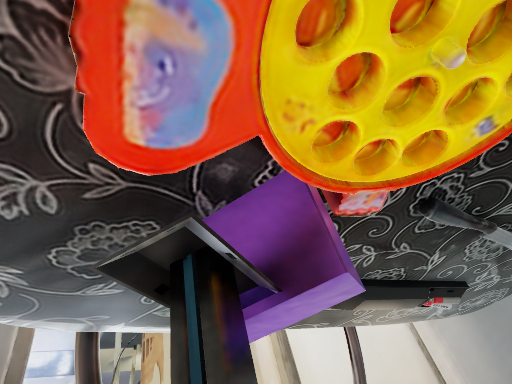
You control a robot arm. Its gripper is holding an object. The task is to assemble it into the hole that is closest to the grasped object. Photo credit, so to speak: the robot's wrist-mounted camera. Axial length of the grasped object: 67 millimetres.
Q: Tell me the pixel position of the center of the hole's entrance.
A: [240, 300]

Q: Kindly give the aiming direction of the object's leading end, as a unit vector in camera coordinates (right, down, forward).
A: [0.46, 0.56, 0.69]

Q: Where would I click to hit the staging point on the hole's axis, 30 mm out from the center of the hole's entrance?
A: [199, 280]

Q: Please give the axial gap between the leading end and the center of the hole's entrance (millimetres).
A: 1.6 mm

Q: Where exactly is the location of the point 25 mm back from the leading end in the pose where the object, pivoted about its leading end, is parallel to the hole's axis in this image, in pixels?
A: [207, 284]

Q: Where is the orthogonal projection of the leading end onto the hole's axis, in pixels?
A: [238, 299]

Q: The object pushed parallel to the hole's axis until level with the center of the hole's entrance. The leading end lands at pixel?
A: [242, 301]

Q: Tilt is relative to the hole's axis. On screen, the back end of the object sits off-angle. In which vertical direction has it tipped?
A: Up

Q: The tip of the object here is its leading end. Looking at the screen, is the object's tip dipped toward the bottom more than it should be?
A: Yes

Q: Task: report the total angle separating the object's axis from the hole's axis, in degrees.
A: 5°
